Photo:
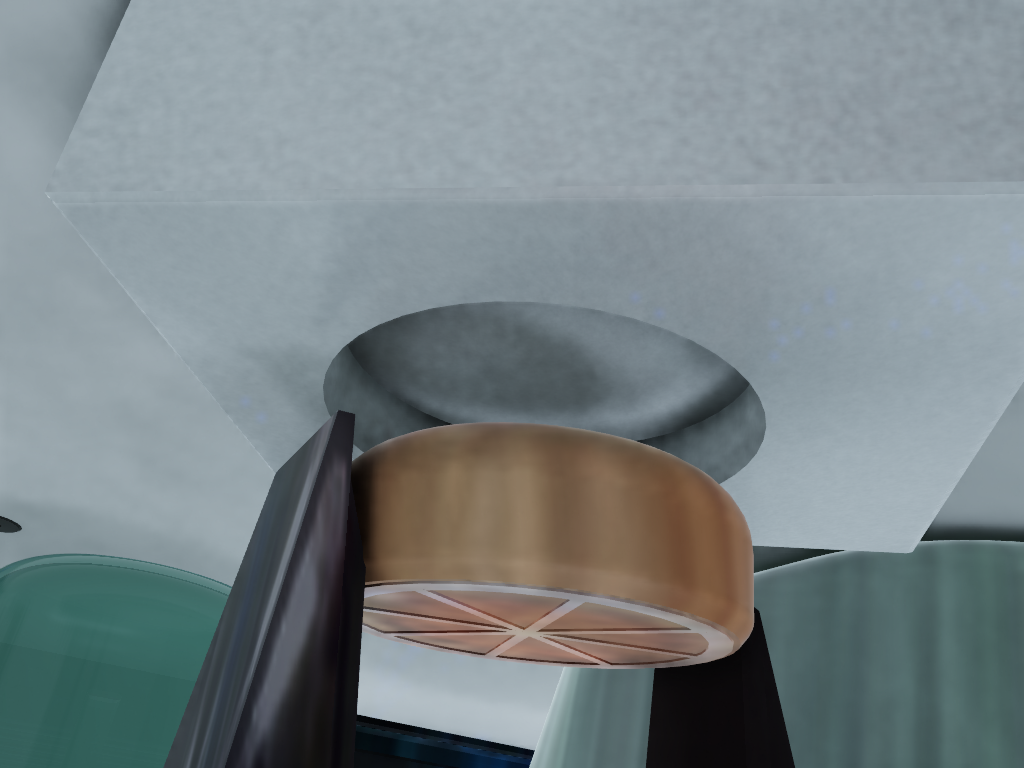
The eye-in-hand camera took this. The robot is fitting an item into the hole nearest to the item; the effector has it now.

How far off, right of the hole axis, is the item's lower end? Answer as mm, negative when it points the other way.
1
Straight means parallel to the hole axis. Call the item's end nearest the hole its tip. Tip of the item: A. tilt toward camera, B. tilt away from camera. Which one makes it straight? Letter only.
B
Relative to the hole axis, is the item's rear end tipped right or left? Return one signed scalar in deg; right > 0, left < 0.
0
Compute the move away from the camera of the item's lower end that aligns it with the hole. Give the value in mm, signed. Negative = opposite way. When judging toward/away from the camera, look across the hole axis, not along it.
-3
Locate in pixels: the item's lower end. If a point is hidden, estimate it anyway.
x=540, y=482
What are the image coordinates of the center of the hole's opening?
x=540, y=427
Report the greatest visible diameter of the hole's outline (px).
444 px
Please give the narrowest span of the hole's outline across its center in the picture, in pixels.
206 px
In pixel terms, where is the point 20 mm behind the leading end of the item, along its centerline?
x=526, y=630
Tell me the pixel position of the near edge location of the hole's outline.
x=552, y=303
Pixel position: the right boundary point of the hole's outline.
x=759, y=448
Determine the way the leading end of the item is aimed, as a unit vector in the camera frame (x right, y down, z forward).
[0.10, -0.90, 0.42]
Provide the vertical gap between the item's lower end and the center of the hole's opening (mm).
7 mm
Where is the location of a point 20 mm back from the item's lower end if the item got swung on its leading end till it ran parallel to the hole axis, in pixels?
x=526, y=627
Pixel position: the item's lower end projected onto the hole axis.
x=536, y=473
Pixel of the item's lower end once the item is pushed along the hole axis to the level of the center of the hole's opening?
x=544, y=435
